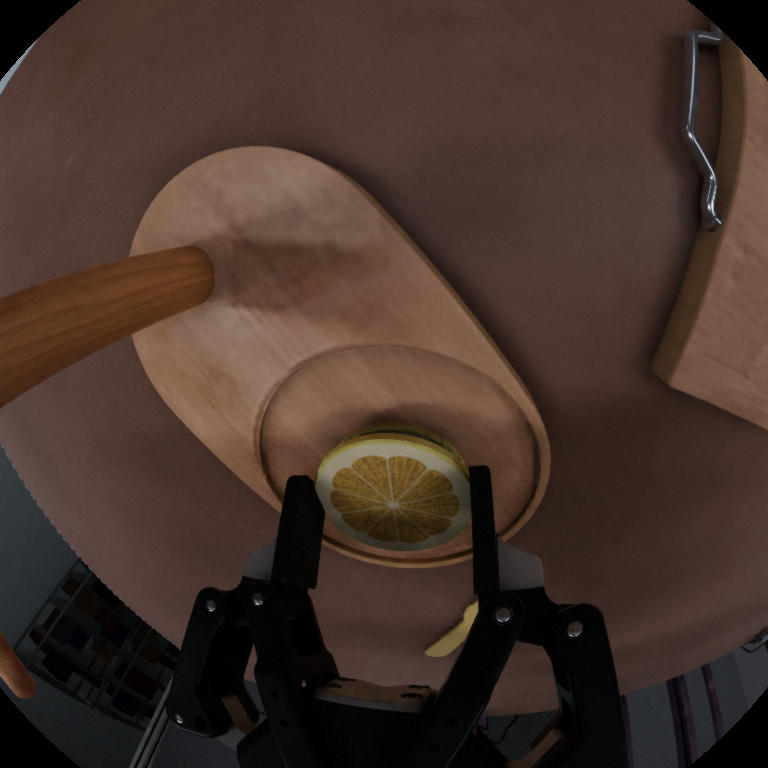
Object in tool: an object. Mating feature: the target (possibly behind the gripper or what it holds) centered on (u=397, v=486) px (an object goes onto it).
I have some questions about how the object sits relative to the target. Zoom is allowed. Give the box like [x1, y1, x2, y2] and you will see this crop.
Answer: [260, 290, 570, 600]
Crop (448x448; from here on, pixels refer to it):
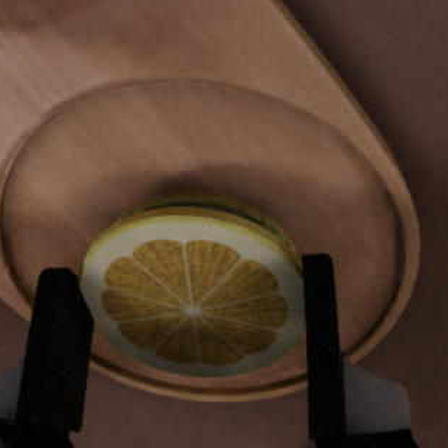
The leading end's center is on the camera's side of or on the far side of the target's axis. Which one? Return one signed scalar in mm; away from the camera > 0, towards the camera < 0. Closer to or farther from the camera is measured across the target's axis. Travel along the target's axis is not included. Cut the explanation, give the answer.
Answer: -8.9
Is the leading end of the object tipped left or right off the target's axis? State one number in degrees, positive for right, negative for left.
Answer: 0
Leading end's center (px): (194, 299)
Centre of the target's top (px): (198, 283)
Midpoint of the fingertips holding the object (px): (186, 262)
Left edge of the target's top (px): (98, 263)
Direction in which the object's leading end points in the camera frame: [0.16, -0.46, 0.88]
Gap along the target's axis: 14.6 mm
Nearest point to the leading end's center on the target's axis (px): (190, 321)
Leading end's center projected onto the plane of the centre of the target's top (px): (202, 261)
